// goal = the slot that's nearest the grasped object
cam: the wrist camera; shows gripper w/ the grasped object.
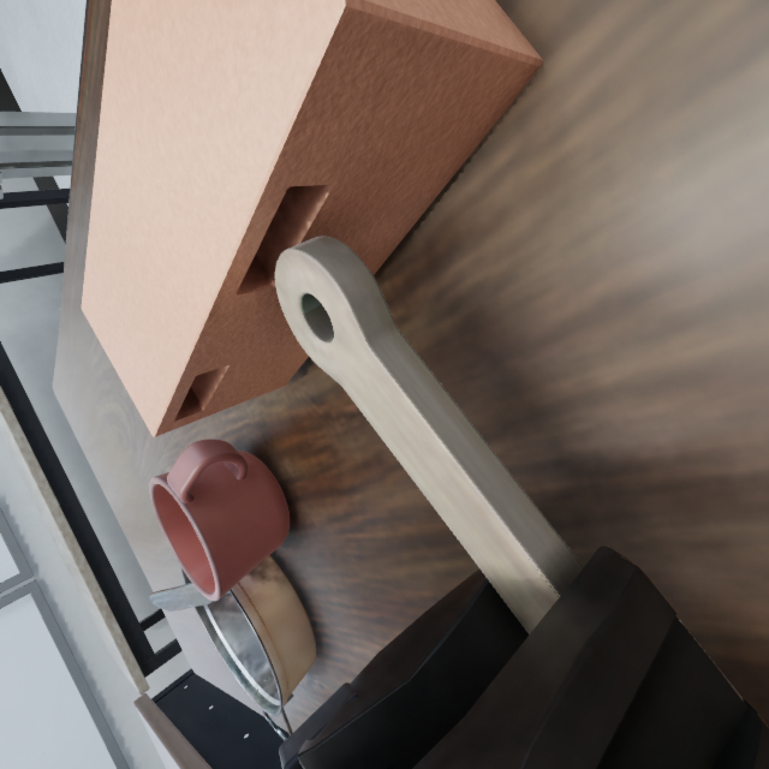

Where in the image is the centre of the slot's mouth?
(280,244)
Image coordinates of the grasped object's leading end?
(290,258)
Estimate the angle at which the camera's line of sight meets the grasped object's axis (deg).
65
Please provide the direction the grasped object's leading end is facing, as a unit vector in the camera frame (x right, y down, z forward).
[-0.60, -0.79, 0.12]
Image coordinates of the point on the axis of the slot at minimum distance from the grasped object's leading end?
(286,252)
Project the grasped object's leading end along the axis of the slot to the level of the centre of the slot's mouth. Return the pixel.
(285,250)
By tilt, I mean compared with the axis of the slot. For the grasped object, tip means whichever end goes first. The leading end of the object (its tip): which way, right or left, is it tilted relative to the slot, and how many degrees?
Left, 4°
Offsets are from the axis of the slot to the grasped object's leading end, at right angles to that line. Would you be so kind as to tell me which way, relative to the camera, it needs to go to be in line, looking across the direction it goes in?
Toward the camera
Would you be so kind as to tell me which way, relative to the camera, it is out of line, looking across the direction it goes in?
Away from the camera
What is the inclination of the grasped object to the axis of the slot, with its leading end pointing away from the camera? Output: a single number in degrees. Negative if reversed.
-1
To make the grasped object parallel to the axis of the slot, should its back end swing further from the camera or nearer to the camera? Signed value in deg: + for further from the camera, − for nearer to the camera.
-1
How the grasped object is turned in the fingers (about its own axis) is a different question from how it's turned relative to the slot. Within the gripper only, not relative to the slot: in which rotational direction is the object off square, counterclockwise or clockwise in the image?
Clockwise
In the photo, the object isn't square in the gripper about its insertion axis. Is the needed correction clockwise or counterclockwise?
Counterclockwise
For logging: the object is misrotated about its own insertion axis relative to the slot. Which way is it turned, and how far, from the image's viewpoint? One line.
counterclockwise 15 degrees
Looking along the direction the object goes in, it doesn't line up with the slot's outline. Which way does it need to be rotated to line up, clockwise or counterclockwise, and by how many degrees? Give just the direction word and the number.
clockwise 15
